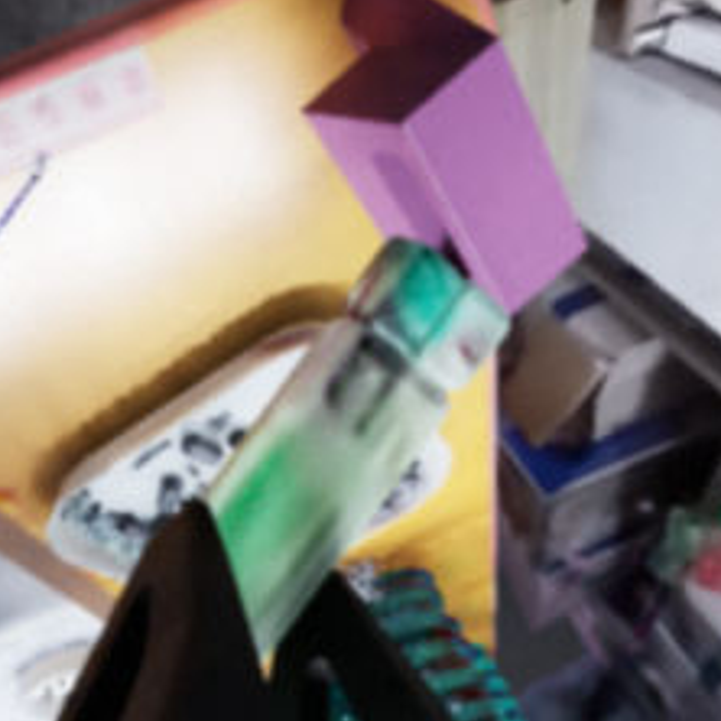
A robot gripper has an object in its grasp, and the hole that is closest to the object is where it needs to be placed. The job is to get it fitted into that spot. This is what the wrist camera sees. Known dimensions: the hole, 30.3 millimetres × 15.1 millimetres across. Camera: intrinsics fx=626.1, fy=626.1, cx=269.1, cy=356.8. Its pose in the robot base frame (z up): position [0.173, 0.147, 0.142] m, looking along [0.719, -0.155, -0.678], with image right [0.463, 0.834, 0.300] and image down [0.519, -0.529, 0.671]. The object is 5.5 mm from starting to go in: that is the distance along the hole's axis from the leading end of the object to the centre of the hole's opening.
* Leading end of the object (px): [460, 274]
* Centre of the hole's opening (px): [421, 217]
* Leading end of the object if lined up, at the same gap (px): [399, 236]
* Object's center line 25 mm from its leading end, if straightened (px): [349, 371]
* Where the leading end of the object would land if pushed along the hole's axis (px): [484, 252]
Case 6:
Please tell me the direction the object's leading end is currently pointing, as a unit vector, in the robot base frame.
[-0.19, 0.92, -0.33]
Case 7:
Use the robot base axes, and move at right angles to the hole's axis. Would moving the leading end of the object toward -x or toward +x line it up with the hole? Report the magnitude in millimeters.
1 mm +x
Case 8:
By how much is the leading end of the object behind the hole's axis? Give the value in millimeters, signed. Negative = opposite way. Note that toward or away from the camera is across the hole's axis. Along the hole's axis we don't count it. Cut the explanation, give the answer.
-12
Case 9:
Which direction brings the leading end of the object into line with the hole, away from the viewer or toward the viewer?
Away
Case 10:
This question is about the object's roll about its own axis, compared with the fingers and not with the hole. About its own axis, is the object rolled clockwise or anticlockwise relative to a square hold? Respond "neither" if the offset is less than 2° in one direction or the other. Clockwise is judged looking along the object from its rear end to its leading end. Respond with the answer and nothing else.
Clockwise
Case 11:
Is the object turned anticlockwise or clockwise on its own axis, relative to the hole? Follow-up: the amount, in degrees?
2.2° anticlockwise
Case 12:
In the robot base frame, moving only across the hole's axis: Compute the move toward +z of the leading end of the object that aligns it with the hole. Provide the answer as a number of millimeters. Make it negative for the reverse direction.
-17
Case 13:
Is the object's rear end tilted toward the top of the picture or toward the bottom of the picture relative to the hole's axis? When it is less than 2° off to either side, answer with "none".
Down
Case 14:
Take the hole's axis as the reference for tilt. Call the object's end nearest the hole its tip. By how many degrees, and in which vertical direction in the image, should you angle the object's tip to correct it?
12.8° down
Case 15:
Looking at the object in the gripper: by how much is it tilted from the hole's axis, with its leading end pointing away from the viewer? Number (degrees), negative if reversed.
-3.7
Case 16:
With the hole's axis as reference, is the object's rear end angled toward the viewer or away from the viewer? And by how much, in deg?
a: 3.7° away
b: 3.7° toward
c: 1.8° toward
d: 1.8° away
a
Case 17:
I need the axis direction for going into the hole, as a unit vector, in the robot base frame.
[0.00, 0.98, -0.21]
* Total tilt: 13.3°
